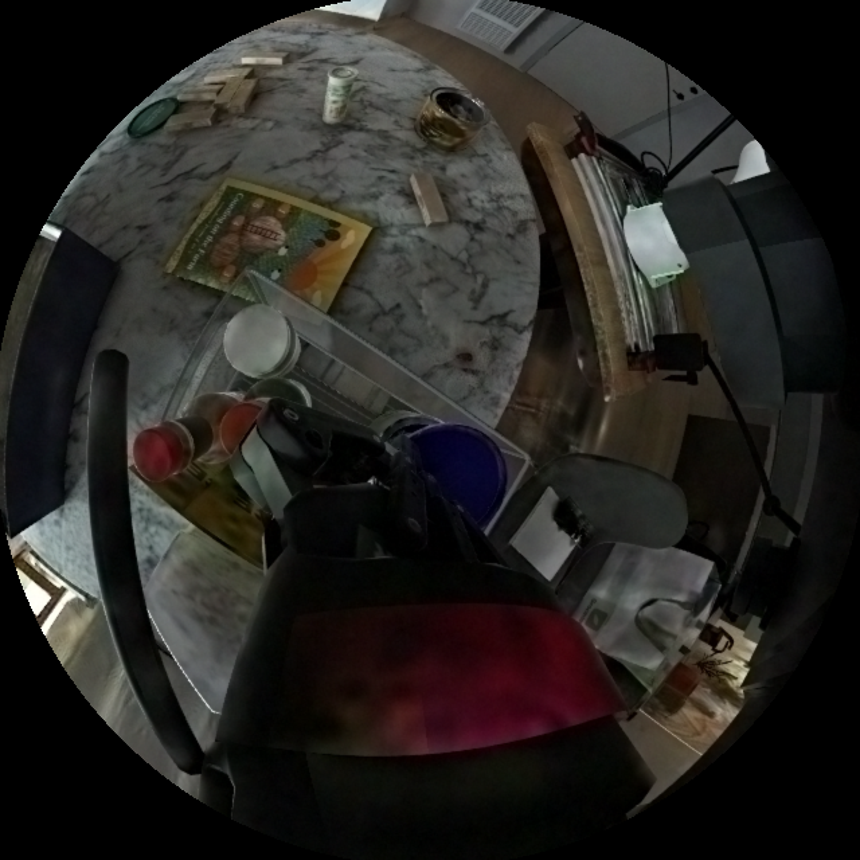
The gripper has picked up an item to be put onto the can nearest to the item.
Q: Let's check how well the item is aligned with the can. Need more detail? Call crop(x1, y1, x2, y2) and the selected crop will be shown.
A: crop(250, 330, 500, 580)
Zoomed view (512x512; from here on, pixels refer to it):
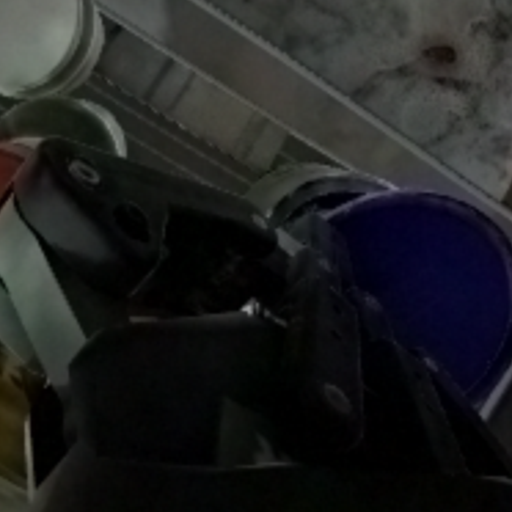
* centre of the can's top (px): (345, 273)
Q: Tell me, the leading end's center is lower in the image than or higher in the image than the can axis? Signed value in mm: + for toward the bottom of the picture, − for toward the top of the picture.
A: -3.4
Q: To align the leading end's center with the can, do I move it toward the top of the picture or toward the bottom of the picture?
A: down
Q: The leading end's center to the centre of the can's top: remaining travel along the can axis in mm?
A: Unclear at this size: roughly 53 to 81 mm. A closer look would settle it.
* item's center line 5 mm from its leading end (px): (399, 325)
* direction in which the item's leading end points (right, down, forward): [-0.24, -0.25, 0.94]
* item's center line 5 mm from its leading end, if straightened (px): (401, 323)
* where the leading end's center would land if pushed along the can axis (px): (327, 266)
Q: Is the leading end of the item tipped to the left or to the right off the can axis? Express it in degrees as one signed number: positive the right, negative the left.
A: 7
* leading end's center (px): (394, 318)
